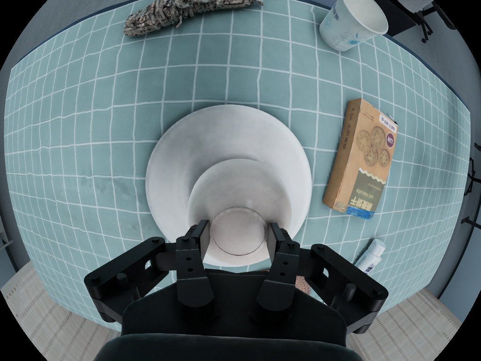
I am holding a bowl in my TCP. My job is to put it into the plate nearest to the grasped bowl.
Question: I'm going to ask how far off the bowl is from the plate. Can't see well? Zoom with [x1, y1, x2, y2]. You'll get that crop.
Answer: [100, 60, 380, 340]
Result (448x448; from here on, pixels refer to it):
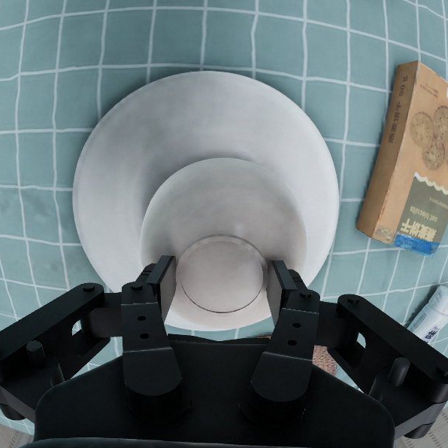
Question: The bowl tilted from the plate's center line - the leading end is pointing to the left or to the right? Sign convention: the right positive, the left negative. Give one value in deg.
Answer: 5
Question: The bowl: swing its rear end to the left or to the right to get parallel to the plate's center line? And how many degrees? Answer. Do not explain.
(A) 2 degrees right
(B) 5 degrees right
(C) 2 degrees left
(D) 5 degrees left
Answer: B
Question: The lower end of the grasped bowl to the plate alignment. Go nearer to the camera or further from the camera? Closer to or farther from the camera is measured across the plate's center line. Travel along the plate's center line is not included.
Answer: nearer
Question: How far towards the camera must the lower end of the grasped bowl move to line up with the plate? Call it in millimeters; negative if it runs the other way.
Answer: 17.3
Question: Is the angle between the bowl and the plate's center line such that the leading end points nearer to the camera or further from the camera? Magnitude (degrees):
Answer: further, 1 degree
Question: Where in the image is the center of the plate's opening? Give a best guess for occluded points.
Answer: (207, 215)
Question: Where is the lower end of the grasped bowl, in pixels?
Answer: (223, 240)
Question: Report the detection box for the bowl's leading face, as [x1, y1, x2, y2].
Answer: [143, 158, 304, 308]
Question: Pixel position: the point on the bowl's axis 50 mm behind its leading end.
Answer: (222, 273)
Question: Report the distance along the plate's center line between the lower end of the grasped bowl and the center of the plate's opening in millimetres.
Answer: Can't tell exactly from this far: roughly 4 to 26 mm. A closer look would settle it.
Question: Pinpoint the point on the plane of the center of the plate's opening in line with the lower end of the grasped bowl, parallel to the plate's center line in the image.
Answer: (222, 236)
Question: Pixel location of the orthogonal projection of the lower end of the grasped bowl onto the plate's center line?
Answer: (207, 219)
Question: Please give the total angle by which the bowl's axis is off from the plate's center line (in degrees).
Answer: 5 degrees
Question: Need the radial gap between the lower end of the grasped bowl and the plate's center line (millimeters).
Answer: 19.8 mm
